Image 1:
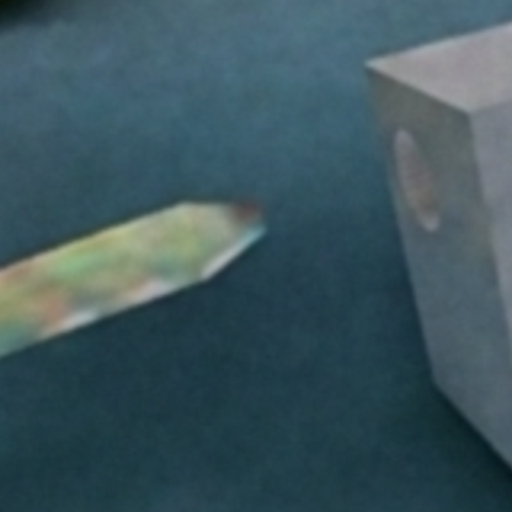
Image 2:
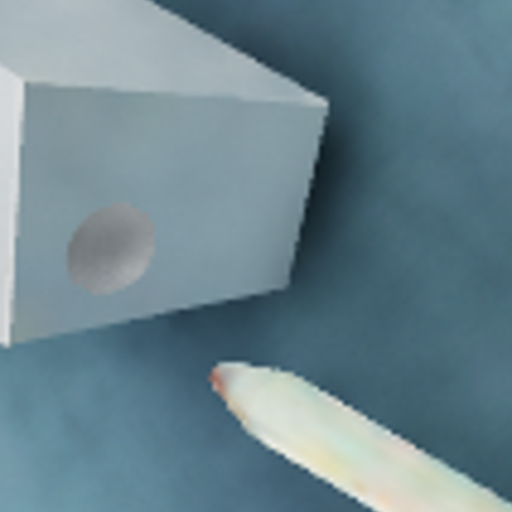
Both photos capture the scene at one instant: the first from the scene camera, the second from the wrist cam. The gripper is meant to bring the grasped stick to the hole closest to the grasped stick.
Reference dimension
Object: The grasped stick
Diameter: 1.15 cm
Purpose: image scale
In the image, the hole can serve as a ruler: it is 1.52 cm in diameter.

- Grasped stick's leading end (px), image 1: [263, 216]
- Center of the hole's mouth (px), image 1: [416, 180]
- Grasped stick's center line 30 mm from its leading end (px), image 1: [73, 285]
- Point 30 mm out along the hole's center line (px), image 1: [216, 246]
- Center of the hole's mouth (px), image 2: [113, 249]
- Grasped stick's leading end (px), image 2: [219, 372]
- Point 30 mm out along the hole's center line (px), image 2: [268, 344]
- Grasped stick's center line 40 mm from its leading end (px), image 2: [426, 497]
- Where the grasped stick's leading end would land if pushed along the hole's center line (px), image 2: [117, 308]
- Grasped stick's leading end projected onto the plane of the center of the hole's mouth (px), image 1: [392, 174]

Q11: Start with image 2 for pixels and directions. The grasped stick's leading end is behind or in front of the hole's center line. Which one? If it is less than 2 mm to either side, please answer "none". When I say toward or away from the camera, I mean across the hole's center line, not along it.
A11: Behind

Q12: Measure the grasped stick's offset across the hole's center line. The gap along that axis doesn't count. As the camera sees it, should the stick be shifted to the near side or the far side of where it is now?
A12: the near side

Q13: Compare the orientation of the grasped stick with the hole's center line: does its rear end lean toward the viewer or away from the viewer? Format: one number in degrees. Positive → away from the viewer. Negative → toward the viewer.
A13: 1
